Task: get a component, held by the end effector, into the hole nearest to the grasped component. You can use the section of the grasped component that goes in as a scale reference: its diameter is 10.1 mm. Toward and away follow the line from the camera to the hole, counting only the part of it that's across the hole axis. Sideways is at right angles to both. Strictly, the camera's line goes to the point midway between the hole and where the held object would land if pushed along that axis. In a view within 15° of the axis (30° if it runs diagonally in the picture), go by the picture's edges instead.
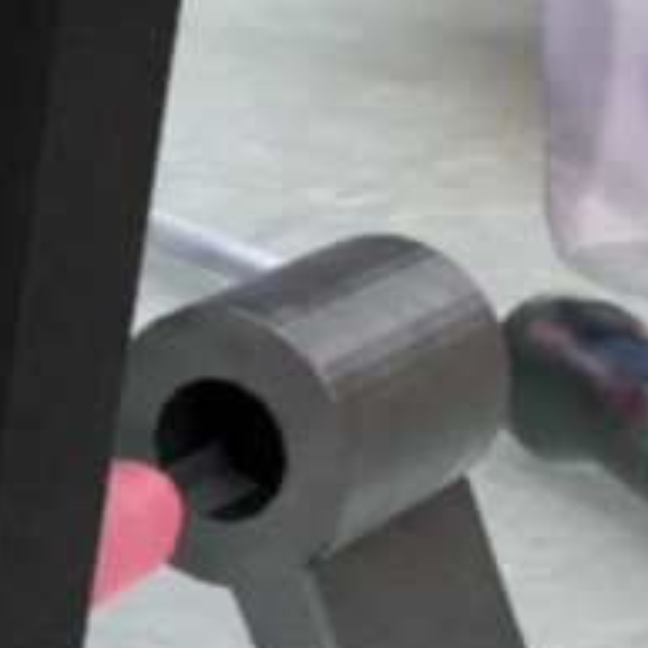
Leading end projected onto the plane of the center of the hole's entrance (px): (216, 469)

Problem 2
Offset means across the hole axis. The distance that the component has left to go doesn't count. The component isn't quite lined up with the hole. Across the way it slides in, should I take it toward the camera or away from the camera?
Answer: toward
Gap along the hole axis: 12.2 mm
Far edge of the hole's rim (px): (163, 479)

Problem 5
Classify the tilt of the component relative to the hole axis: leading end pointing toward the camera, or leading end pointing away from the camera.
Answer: Away
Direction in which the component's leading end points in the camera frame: [0.44, -0.27, 0.86]
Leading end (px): (143, 506)
